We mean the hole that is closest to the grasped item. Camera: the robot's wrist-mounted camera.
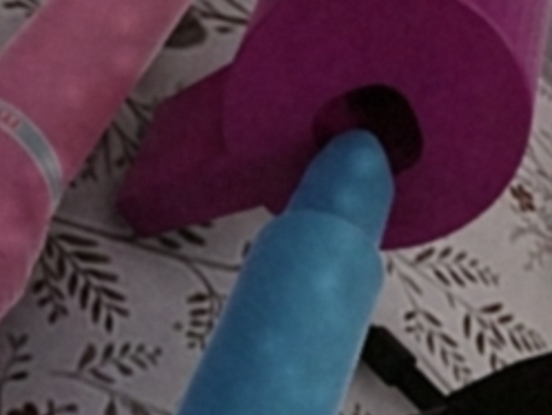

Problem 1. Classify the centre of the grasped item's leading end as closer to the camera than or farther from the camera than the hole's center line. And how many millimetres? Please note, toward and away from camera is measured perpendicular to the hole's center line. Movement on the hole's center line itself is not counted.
2.9 mm farther
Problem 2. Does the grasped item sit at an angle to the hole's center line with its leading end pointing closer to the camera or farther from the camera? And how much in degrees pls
1.6 degrees closer
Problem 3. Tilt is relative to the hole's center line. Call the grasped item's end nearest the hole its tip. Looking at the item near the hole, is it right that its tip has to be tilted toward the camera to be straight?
No
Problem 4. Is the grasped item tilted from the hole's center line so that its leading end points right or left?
right
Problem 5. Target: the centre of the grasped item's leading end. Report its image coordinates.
[360, 158]
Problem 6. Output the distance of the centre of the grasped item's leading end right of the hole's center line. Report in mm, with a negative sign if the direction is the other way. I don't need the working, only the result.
-0.2
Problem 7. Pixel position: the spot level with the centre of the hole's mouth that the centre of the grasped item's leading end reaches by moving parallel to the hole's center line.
[363, 146]
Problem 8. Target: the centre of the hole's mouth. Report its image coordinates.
[367, 137]
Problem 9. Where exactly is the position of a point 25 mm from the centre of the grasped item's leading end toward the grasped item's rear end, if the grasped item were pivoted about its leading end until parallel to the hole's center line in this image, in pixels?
[339, 230]
